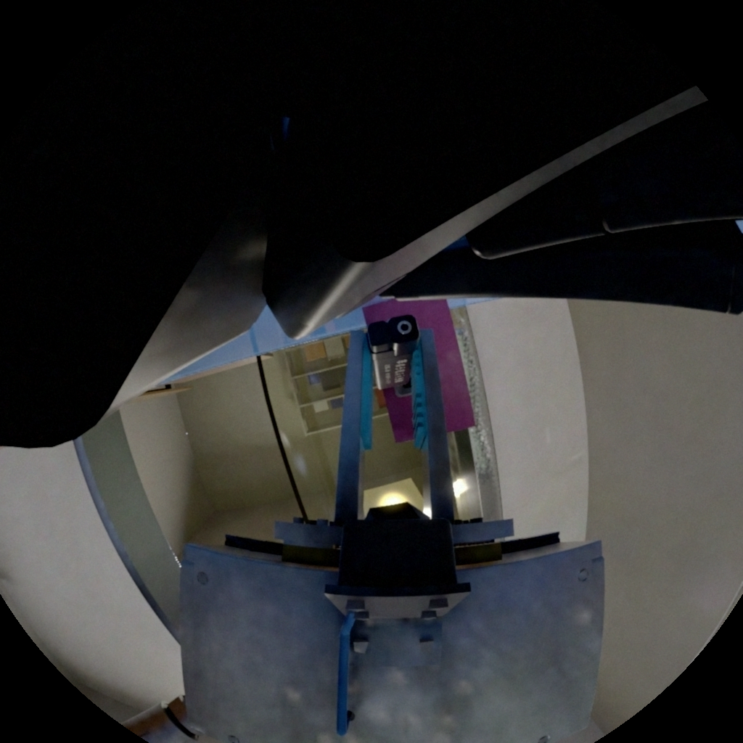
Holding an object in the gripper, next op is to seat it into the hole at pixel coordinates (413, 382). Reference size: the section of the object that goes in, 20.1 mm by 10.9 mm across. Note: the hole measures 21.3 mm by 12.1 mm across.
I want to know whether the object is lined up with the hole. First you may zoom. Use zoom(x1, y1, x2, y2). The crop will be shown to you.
zoom(330, 320, 490, 480)
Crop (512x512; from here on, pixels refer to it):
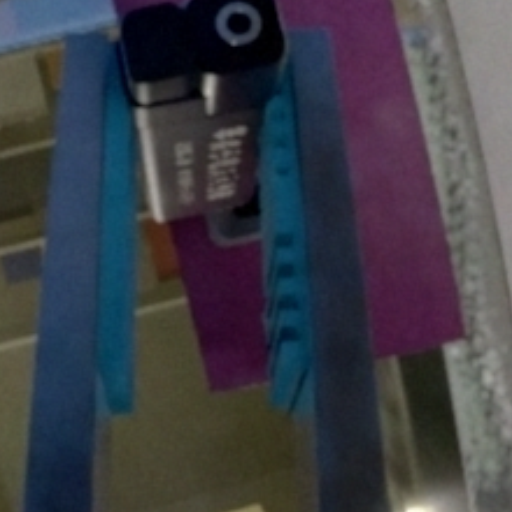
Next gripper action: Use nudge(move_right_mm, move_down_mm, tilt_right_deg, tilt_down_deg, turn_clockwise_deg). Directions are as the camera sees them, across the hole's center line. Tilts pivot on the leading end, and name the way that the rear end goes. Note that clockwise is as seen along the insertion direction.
nudge(13.1, 3.0, -7, 20, -1)
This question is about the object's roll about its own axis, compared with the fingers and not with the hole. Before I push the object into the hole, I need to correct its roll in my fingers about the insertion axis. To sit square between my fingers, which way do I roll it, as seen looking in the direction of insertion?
Clockwise
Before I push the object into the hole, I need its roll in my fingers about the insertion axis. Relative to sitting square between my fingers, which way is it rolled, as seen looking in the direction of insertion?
Counterclockwise
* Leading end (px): (197, 187)
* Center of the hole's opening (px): (266, 200)
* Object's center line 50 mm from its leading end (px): (198, 106)
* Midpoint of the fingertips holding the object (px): (197, 82)
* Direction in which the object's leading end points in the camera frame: [0.06, 0.26, 0.96]
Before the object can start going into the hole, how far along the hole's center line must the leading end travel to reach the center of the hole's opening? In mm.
Can't tell exactly from nearly end-on: about 1 to 21 mm. A look from the side would help.
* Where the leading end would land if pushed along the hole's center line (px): (201, 184)
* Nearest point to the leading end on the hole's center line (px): (264, 204)
